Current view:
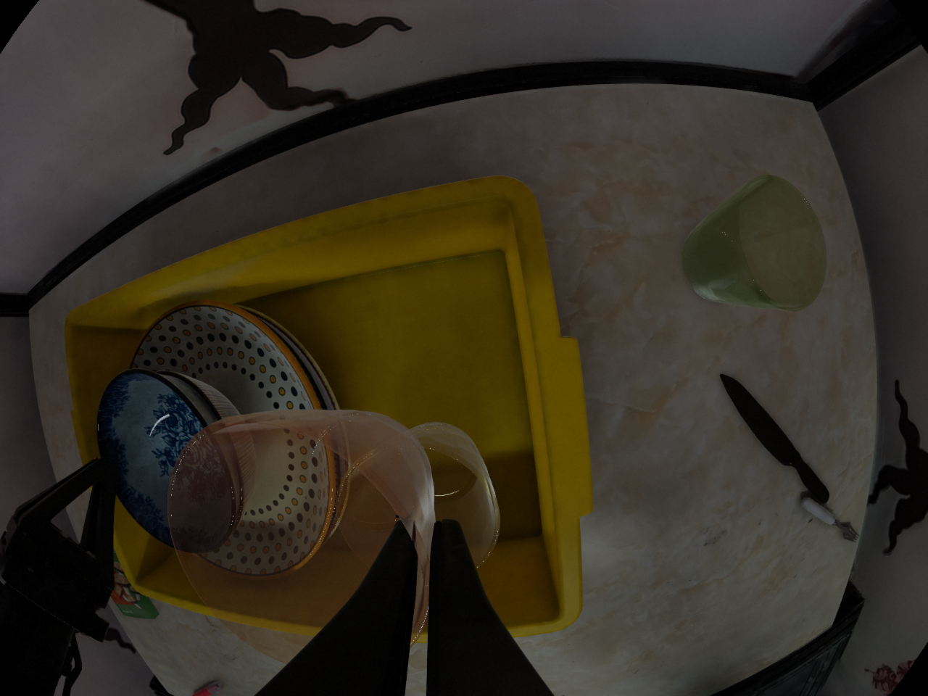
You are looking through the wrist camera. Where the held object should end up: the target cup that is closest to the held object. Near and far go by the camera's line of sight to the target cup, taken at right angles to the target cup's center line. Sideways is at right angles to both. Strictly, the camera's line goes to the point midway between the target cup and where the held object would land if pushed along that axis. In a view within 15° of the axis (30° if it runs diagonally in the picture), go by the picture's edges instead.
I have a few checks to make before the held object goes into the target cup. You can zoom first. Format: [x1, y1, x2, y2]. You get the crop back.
[140, 210, 590, 660]
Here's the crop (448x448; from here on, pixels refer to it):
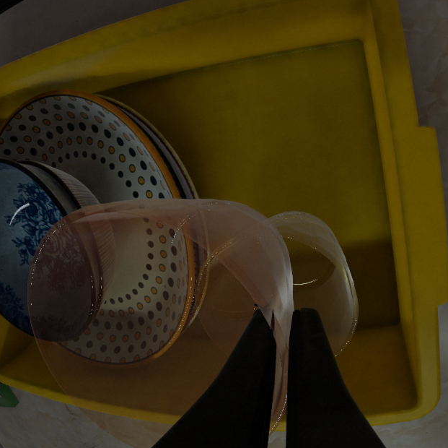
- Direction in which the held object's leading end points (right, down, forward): [0.04, 0.02, 1.00]
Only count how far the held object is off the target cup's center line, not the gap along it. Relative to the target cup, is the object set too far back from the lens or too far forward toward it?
Too far forward toward the lens, 12 mm.
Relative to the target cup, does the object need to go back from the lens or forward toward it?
Back from the lens, 12 mm.
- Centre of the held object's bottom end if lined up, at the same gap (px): [272, 312]
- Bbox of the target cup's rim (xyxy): [198, 237, 354, 372]
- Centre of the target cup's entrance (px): [273, 310]
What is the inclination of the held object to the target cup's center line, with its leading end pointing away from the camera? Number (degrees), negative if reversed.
3
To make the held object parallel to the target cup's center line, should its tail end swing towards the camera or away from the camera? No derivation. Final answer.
Away
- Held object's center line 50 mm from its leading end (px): [189, 302]
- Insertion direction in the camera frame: [0.06, -0.04, 1.00]
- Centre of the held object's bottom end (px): [227, 262]
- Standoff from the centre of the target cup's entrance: 0.2 cm
